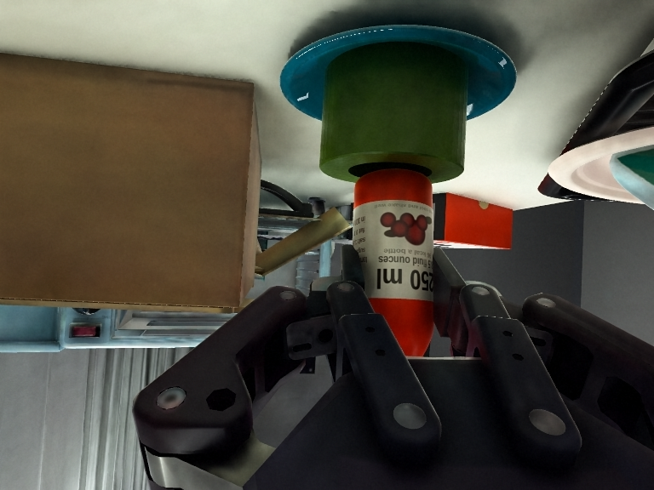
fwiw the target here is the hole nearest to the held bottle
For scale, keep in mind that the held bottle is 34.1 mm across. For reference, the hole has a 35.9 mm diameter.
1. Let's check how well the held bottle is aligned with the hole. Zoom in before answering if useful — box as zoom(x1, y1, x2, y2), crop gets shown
zoom(210, 110, 480, 380)
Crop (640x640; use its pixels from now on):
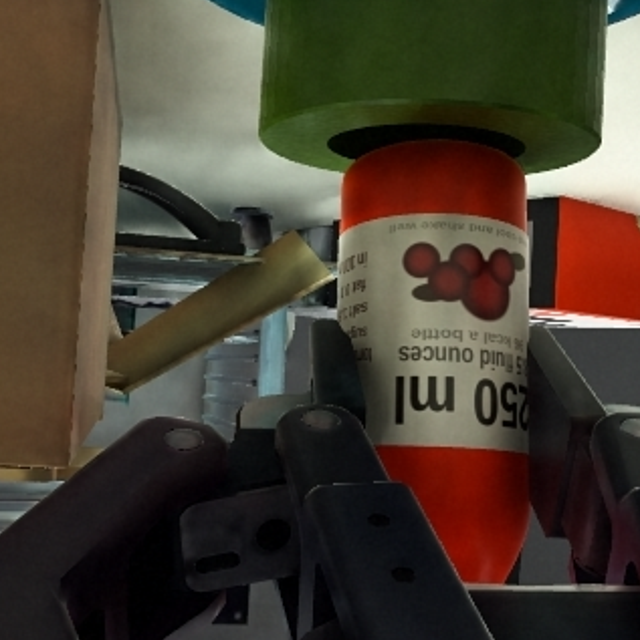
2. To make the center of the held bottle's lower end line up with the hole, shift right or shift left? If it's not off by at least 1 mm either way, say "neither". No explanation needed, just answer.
left
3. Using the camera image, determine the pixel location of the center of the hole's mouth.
(424, 148)
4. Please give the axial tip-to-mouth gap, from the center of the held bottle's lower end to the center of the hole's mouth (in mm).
2.9
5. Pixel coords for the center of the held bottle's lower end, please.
(432, 168)
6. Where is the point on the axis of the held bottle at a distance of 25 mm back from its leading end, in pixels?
(431, 298)
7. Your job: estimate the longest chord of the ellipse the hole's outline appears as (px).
199
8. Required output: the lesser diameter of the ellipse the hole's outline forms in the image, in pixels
45
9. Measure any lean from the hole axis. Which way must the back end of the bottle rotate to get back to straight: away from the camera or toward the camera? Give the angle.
Away from the camera, 10°
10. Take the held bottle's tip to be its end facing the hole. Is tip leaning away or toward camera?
away
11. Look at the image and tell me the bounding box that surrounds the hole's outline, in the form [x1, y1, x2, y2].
[326, 123, 525, 168]
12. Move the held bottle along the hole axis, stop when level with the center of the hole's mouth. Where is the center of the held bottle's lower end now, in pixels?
(433, 152)
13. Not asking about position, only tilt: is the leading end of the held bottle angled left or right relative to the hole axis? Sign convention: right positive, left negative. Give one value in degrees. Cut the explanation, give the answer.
-2
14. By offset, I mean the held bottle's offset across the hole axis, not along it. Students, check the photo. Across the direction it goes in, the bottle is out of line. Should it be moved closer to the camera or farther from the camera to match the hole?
Closer
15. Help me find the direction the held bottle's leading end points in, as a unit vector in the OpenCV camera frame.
[0.04, -0.98, 0.20]
